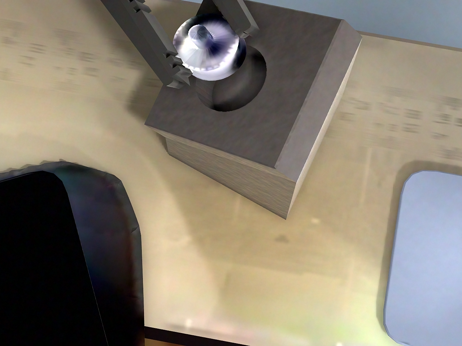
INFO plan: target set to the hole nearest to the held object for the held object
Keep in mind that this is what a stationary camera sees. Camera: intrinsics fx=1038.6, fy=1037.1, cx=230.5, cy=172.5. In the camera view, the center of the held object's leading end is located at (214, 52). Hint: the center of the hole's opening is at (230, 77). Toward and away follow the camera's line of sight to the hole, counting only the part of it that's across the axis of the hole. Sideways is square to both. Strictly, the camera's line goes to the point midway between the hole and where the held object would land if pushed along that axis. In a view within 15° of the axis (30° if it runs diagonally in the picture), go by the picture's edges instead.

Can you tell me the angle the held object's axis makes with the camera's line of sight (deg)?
36 degrees
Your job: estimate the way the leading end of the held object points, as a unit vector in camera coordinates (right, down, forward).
[0.40, 0.33, 0.85]
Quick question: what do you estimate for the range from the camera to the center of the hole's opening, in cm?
35.1 cm
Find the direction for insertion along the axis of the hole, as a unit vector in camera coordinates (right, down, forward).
[0.56, 0.35, 0.75]
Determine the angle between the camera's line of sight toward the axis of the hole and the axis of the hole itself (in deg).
44 degrees
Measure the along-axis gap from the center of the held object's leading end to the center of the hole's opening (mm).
2.5 mm
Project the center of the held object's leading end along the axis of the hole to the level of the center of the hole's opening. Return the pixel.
(218, 55)
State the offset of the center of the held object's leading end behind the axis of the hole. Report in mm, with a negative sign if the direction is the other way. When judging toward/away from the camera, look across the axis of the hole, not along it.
10.7
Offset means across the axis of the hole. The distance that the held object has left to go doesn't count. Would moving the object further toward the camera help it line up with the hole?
Yes
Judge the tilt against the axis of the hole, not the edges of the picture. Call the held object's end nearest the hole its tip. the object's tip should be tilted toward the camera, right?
yes
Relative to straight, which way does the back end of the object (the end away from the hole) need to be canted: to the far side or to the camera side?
Far side
